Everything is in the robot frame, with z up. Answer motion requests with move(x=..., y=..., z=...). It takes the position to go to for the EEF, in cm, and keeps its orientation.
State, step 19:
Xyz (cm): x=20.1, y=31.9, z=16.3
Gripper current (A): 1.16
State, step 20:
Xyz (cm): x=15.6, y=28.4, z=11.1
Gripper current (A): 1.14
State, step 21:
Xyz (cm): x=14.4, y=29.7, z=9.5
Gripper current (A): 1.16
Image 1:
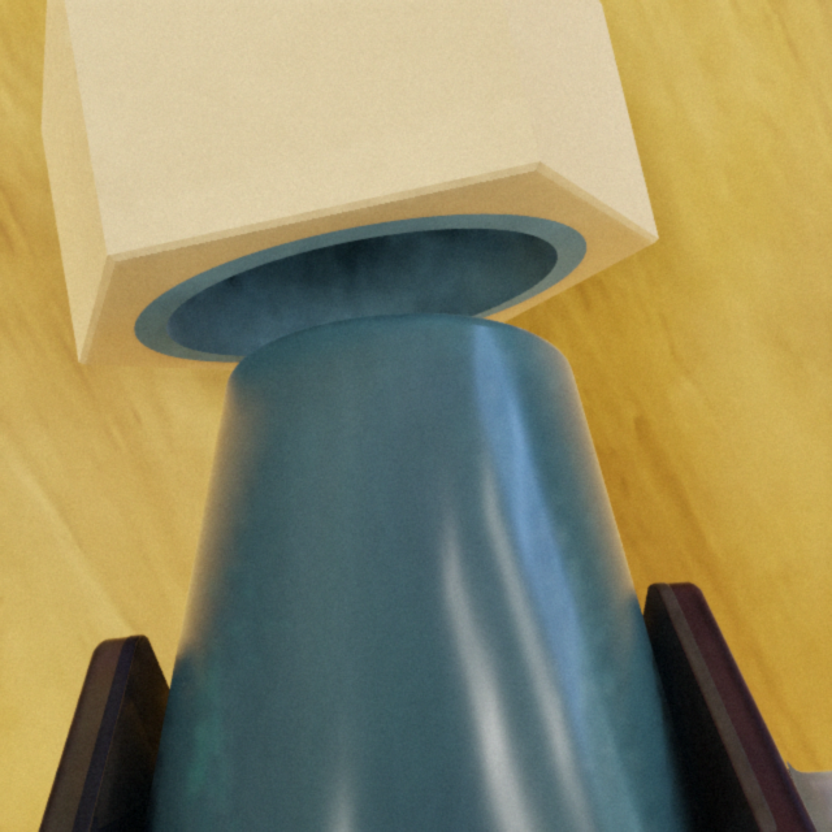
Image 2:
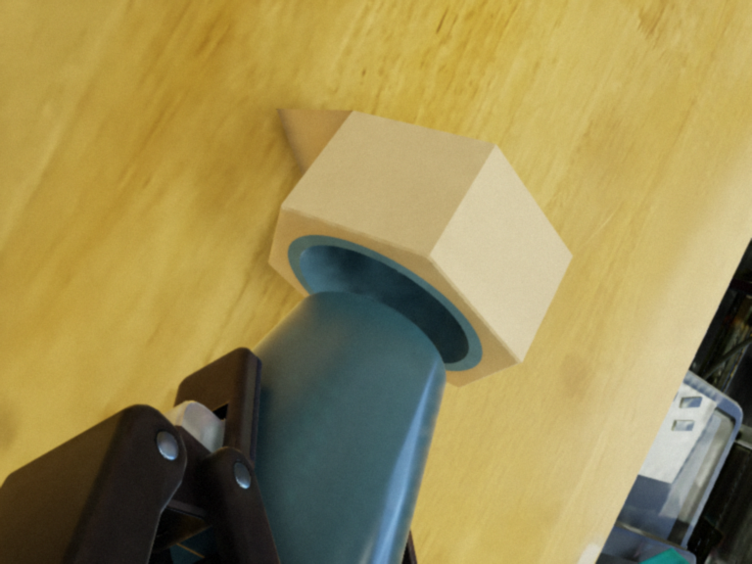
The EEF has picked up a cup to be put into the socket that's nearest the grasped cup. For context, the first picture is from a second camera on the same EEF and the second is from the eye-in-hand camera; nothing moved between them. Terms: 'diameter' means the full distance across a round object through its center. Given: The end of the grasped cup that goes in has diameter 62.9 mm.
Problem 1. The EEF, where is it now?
x=14.4, y=29.7, z=9.5
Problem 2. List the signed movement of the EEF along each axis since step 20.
x=-1.2, y=1.3, z=-1.6
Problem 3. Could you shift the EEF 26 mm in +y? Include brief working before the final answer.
Now at x=14.4, y=29.7, z=9.5
Move by x=0.0, y=2.6, z=0.0
x: 14.4 + 0.0 = 14.4
y: 29.7 + 2.6 = 32.3
z: 9.5 + 0.0 = 9.5
So: move(x=14.4, y=32.3, z=9.5)
